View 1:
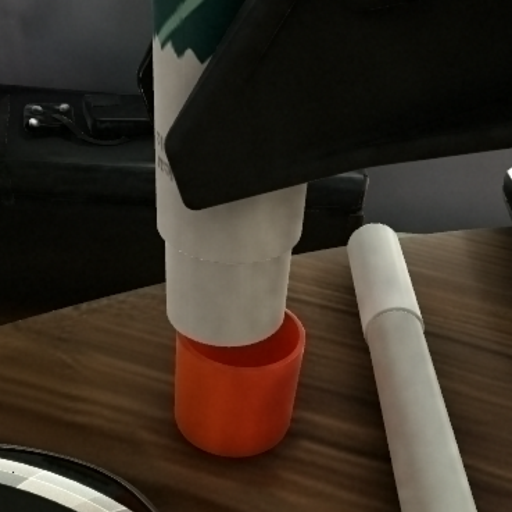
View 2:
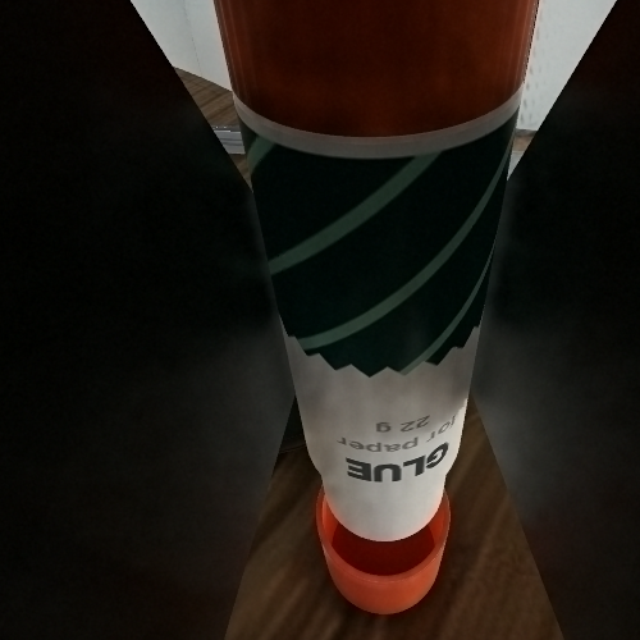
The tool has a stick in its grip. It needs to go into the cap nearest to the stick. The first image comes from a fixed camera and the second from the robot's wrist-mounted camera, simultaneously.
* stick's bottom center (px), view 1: [225, 309]
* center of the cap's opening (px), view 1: [241, 329]
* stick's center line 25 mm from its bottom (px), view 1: [231, 196]
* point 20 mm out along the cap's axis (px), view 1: [251, 245]
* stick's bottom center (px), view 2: [383, 478]
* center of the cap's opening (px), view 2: [382, 508]
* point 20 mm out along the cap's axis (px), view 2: [382, 462]
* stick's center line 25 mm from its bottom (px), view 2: [382, 407]
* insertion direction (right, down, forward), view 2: [0.03, 0.71, 0.71]
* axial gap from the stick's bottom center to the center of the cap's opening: 5.3 mm
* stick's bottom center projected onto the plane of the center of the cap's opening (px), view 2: [383, 489]
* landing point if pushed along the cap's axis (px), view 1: [224, 330]
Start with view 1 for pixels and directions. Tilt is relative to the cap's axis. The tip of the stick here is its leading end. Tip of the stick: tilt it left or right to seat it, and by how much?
Left by 2°
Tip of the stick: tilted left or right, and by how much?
Right by 2°
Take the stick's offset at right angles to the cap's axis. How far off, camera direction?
0.9 mm too close to the camera.
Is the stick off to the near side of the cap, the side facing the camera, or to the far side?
near
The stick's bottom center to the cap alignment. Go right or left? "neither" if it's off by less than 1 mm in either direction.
right
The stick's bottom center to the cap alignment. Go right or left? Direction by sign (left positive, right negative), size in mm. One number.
-3.6
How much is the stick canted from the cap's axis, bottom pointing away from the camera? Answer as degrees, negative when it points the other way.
+1
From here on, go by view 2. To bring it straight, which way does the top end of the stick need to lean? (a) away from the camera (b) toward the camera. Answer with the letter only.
b
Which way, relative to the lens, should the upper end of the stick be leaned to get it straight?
Toward the lens
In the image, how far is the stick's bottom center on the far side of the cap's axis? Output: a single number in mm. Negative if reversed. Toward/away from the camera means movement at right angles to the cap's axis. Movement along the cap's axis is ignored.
+3.7
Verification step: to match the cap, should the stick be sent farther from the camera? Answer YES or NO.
NO
